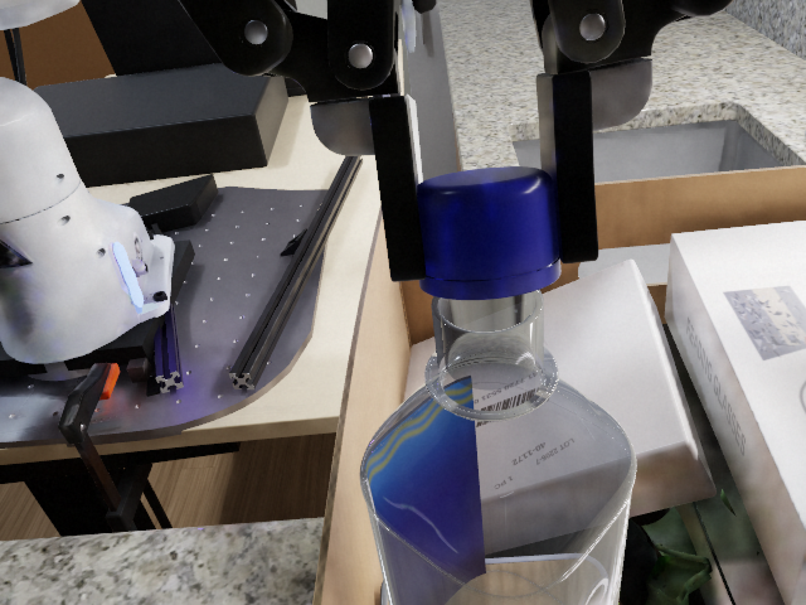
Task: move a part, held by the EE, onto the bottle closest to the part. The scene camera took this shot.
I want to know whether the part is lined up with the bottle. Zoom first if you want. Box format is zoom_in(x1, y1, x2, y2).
zoom_in(370, 110, 630, 370)
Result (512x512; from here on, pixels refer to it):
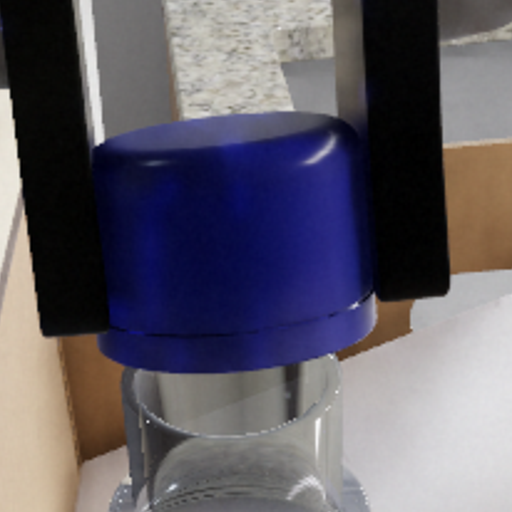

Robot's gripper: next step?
Tilt the part's back end 2.2 deg to the right and 17.6 deg toward the viewer, pivoting on its lower end. Move the part 2 mm away from the viewer. Then push it straight on.
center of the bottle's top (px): (230, 376)
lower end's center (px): (234, 331)
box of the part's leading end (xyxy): [97, 294, 375, 375]
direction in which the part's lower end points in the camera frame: [0.12, 0.95, 0.30]
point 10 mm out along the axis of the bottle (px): (226, 303)
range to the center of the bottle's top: 15.5 cm
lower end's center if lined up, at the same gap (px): (227, 323)
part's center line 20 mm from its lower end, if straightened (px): (227, 168)
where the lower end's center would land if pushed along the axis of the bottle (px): (237, 384)
